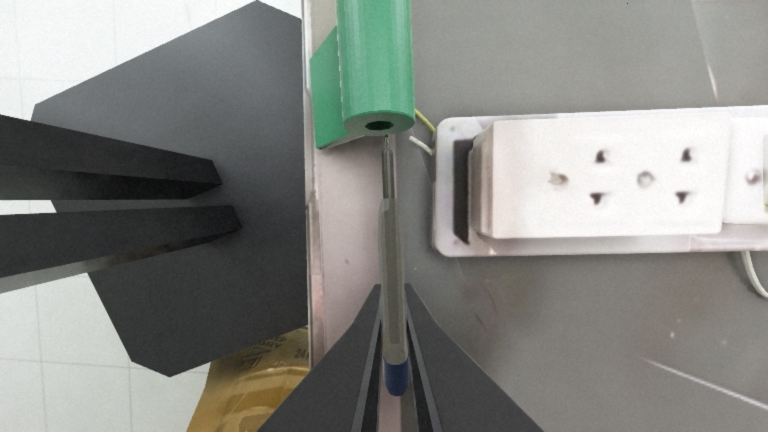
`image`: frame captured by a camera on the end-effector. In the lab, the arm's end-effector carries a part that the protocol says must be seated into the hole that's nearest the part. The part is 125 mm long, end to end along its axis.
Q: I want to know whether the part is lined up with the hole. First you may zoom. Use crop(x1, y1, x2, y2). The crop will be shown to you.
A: crop(320, 110, 420, 210)
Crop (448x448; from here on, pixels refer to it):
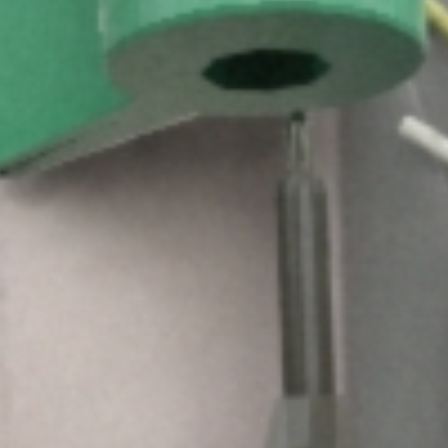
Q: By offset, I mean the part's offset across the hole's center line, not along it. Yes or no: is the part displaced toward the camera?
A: No
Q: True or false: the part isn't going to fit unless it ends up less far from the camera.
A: True
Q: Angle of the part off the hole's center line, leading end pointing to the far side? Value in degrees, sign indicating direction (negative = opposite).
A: 0
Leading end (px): [297, 101]
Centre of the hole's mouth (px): [266, 71]
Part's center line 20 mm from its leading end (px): [305, 299]
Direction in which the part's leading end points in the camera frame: [-0.04, -1.00, -0.08]
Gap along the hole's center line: 2 mm
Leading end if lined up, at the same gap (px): [267, 93]
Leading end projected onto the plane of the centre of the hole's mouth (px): [296, 80]
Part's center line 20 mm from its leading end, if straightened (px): [307, 299]
